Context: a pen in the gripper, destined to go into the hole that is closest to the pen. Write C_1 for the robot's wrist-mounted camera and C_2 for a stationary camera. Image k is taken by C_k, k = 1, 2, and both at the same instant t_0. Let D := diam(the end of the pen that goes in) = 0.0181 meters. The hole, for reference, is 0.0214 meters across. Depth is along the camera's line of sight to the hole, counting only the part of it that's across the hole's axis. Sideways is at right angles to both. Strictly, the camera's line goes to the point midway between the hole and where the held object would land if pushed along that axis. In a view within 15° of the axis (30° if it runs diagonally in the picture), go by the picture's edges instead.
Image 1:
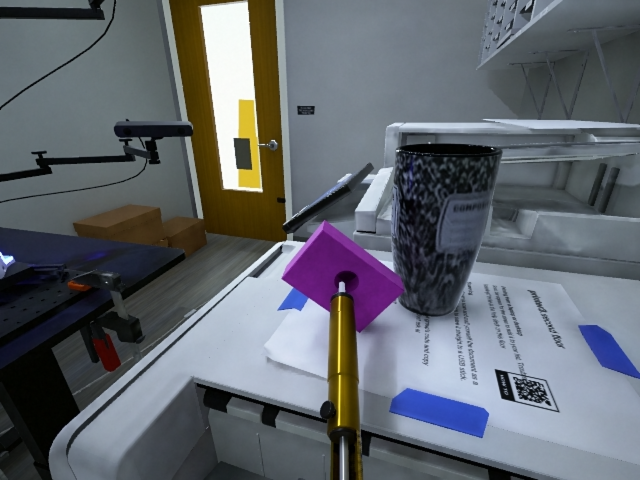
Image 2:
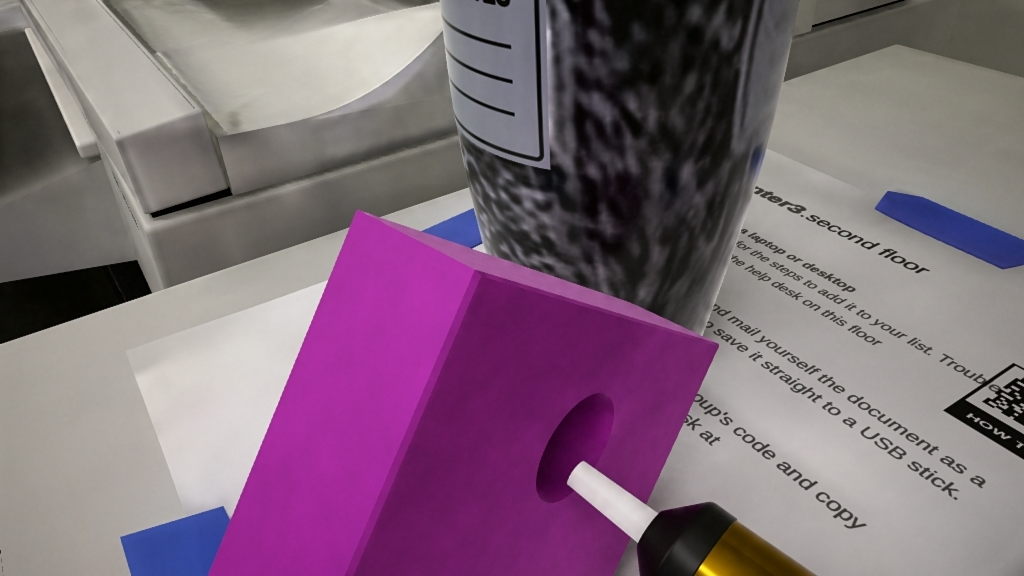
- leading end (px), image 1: [341, 283]
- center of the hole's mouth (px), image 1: [346, 281]
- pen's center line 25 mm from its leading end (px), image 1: [342, 304]
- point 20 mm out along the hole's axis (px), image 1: [346, 294]
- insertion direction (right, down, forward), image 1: [0.08, -0.39, 0.92]
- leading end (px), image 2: [576, 472]
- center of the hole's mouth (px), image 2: [576, 448]
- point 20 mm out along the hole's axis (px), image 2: [675, 510]
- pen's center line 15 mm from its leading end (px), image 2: [649, 529]
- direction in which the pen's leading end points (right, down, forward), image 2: [-0.75, -0.49, 0.45]
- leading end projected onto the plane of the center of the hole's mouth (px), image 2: [562, 463]
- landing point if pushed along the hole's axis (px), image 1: [341, 281]
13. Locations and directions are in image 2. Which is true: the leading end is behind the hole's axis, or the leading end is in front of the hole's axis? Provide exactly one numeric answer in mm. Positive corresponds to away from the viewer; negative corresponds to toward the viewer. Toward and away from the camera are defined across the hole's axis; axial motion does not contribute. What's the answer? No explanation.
-2
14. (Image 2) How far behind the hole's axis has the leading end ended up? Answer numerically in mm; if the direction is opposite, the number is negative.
-2
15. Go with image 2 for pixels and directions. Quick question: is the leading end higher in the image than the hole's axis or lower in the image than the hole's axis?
lower
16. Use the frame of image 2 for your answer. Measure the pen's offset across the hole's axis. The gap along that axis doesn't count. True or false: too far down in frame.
True
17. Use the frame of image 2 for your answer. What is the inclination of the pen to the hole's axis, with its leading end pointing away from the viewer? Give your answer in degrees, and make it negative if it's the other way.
-9
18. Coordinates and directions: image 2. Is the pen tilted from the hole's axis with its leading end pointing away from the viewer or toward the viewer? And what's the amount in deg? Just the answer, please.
9° toward
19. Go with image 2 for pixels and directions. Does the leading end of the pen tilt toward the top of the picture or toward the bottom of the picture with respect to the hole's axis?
up
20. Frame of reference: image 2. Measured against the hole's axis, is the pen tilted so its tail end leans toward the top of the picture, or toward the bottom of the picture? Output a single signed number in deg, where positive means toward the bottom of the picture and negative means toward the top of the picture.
4
